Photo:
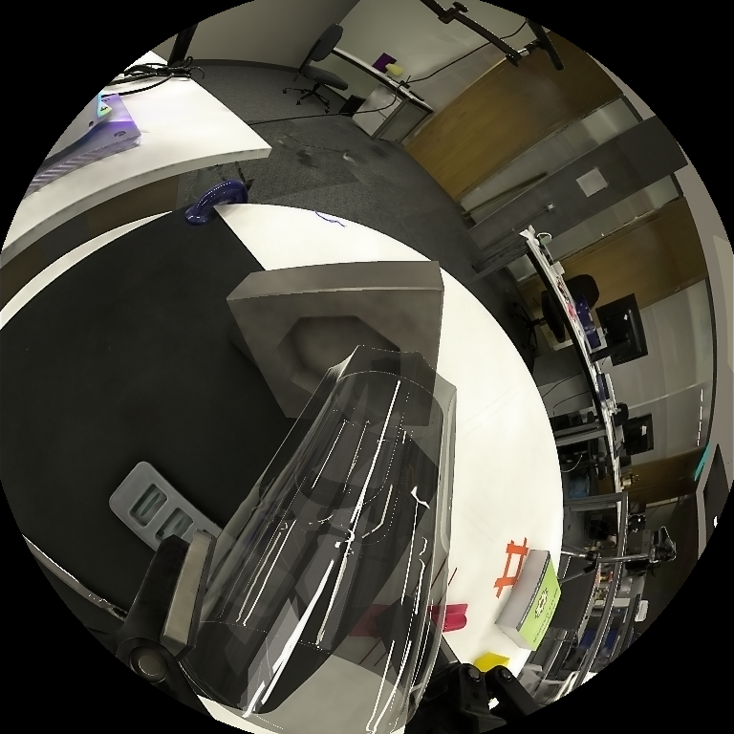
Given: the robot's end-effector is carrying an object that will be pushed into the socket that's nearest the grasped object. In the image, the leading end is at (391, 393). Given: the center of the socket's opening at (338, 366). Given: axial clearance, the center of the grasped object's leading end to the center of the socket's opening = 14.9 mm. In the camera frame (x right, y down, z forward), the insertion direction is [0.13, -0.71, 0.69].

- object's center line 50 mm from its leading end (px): (357, 499)
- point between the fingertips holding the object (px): (306, 574)
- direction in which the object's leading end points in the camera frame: [0.29, -0.69, 0.66]
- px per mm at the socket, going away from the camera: 1.3
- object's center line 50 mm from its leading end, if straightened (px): (379, 503)
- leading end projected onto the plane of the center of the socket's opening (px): (393, 369)
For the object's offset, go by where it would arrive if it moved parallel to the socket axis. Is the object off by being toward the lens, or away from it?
Toward the lens, 5.2 mm.
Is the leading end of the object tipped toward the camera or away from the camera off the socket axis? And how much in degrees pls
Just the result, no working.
toward, 1.5 deg
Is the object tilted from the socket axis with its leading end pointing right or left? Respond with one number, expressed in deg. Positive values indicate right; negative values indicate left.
9.1
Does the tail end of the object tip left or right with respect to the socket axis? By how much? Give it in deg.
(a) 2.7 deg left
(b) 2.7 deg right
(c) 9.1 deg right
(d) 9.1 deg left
d
